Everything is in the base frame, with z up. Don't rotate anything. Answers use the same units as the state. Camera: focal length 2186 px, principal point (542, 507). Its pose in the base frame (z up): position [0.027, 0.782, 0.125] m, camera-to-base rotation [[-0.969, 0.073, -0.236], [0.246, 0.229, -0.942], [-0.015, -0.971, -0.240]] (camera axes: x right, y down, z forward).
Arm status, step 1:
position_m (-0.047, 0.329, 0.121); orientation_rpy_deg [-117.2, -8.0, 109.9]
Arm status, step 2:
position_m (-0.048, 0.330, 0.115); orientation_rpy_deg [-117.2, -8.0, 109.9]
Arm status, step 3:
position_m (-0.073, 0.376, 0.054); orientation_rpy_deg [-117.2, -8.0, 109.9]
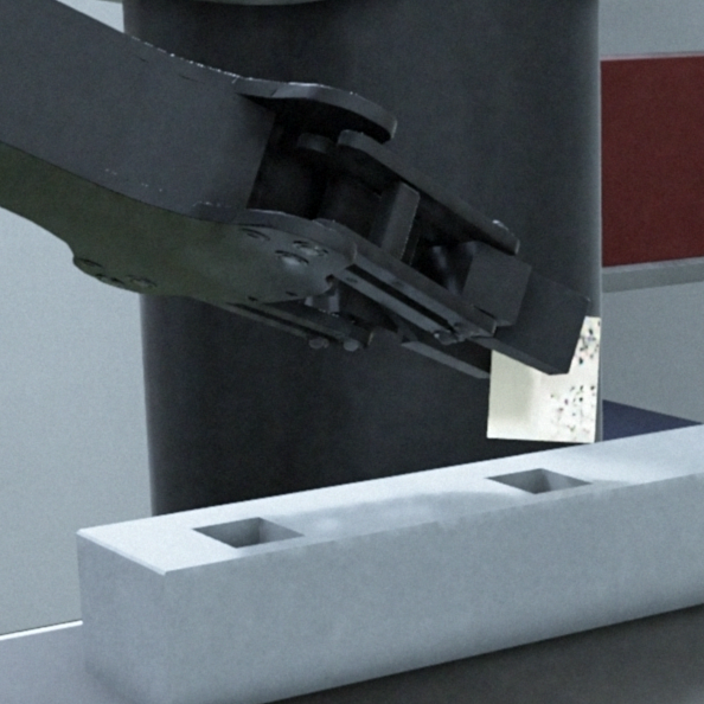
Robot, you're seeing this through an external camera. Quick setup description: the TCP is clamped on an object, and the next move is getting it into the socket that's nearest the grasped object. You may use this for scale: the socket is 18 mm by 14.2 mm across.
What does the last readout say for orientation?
[-117.2, -8.0, 109.9]
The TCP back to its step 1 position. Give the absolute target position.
(-0.047, 0.329, 0.121)
